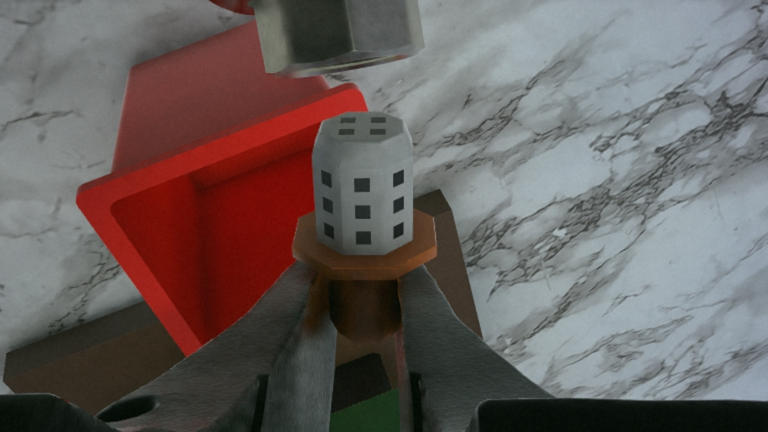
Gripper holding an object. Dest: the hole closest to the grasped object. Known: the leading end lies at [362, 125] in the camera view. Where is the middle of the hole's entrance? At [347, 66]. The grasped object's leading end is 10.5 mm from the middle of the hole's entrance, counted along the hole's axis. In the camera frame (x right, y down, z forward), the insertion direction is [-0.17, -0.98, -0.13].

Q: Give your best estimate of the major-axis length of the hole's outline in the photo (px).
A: 111 px
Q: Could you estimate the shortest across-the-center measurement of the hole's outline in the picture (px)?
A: 8 px
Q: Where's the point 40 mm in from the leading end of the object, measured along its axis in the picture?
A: [367, 317]
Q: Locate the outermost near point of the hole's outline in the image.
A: [346, 61]
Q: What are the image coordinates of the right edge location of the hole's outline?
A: [402, 56]
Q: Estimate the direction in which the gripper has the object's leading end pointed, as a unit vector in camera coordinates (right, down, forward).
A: [-0.01, -0.88, -0.48]
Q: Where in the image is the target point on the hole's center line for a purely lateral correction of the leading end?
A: [358, 126]
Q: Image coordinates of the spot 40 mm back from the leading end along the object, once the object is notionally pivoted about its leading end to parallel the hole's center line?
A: [401, 351]
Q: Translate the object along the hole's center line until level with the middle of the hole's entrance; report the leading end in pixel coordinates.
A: [351, 63]
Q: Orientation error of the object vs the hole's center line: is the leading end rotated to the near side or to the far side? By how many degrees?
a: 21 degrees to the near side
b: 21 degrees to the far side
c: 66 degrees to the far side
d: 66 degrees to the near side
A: a
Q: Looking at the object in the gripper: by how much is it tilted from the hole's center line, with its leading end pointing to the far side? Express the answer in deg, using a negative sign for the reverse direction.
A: -21
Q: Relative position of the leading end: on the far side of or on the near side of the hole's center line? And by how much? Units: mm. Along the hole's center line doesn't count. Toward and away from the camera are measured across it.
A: Can't tell exactly from this view: probably between 13.0 mm to the near side and 2.0 mm to the near side. I'd look again from closer, or from another side.
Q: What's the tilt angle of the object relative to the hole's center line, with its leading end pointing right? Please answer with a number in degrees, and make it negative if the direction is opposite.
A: 8
